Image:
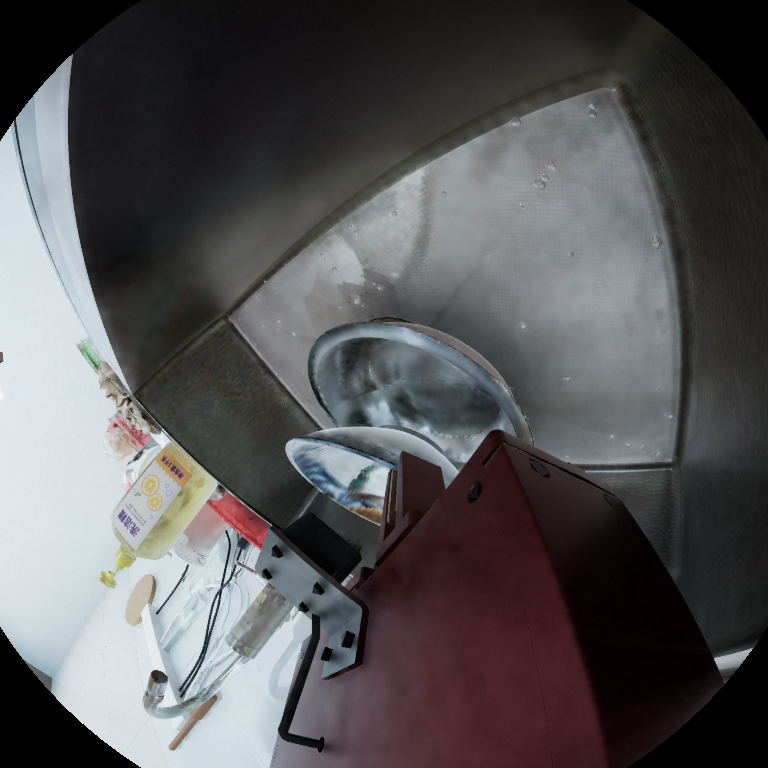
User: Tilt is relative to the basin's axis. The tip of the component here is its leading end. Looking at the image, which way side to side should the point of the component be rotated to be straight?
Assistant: Right

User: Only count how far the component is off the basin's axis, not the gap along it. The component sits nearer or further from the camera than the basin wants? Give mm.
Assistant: Nearer, 10.7 mm.

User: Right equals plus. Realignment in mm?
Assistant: -9.2 mm

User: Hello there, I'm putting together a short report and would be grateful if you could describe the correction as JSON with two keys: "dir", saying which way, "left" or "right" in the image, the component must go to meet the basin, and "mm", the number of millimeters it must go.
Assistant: {"dir": "left", "mm": 9.2}
